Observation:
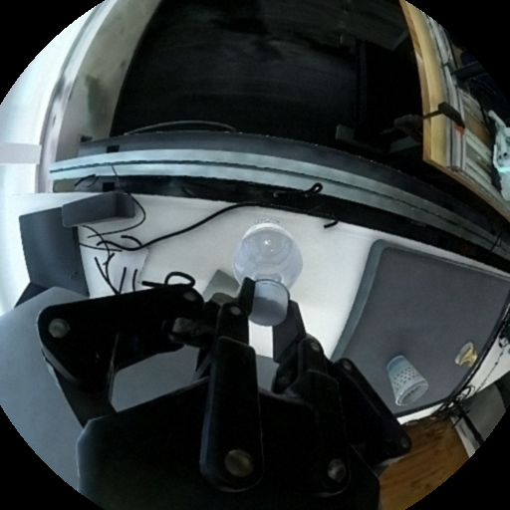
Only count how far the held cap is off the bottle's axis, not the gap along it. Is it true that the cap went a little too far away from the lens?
No
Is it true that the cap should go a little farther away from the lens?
Yes
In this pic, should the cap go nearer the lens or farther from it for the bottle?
Farther
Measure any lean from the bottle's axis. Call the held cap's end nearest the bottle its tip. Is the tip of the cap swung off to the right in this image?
Yes.
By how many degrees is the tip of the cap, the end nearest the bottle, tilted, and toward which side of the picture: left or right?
9° to the right
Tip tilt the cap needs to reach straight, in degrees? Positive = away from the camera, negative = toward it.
+16°
